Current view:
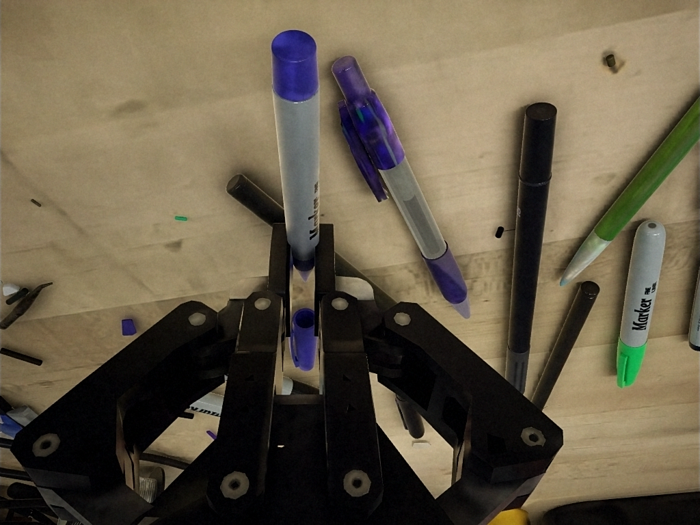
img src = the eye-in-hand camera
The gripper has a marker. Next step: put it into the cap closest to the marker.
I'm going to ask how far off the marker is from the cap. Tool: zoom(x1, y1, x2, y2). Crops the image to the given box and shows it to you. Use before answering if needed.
zoom(250, 230, 370, 350)
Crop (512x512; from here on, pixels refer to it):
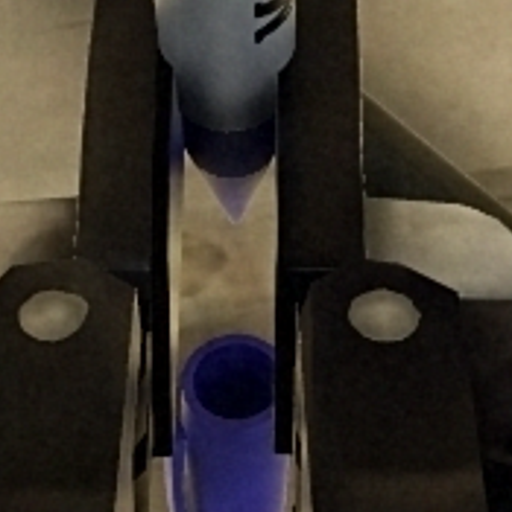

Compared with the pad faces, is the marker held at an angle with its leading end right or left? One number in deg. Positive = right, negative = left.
1

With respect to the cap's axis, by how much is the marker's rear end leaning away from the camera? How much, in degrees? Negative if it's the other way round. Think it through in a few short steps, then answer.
Leading end at (236, 220)
30 mm back along its center line: (229, 83)
If it were straight, that would be at (232, 31)
The difference has a component of 49.2 px closer to the camera
At about 9.23 px/mm, that's 49.2 / 9.23 = 5.3 mm
Its rear end leans asin(5.3 / 30) = 10° that way, so its leading end points farther from the camera
So: -10

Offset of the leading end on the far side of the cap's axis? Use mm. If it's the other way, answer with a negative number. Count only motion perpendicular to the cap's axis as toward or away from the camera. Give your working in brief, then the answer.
Leading end at (236, 220), cap at (236, 381)
Gap along the axis ≈ 28.8 mm
Pushed straight in, it lands at (238, 366)
Its miss has a component of 15.1 px farther from the camera
Scale that way ≈ 8.12 px/mm
Offset = 15.1 / 8.12 = 1.9 mm
So: 1.9

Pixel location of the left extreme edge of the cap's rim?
(192, 382)

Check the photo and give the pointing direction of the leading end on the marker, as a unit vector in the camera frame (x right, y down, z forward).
[-0.06, 0.42, 0.90]

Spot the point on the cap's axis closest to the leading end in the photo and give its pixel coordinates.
(233, 236)
